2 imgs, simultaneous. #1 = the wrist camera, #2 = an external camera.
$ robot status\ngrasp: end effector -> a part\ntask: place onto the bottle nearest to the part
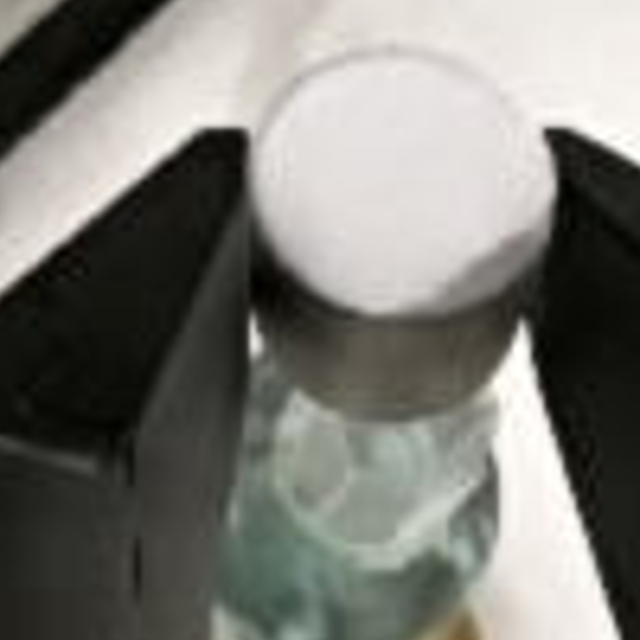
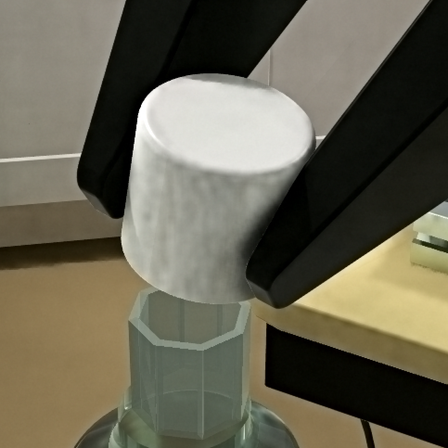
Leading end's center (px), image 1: (384, 291)
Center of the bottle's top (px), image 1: (410, 407)
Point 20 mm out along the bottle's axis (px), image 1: (468, 328)
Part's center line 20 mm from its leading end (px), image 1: (400, 179)
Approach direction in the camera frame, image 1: [-0.16, 0.54, 0.83]
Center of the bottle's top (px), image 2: (190, 311)
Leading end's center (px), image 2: (207, 246)
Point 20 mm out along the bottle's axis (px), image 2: (189, 198)
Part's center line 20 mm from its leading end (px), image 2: (228, 128)
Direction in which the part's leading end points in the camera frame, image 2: [-0.23, 0.75, 0.62]
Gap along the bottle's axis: 16.7 mm
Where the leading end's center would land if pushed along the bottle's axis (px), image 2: (207, 342)
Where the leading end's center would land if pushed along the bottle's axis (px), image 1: (346, 361)
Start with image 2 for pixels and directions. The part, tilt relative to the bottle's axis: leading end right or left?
Left
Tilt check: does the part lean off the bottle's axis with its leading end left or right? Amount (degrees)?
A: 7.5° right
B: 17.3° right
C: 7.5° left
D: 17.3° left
C
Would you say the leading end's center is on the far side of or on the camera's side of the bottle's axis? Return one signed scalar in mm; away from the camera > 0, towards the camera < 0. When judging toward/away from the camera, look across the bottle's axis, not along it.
-7.0
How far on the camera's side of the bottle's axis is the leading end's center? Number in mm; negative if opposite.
7.0
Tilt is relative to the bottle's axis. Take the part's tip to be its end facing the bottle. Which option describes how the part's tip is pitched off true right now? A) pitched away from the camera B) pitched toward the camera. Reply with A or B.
A
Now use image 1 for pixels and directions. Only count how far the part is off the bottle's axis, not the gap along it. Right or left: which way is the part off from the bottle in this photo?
It's off to the left.
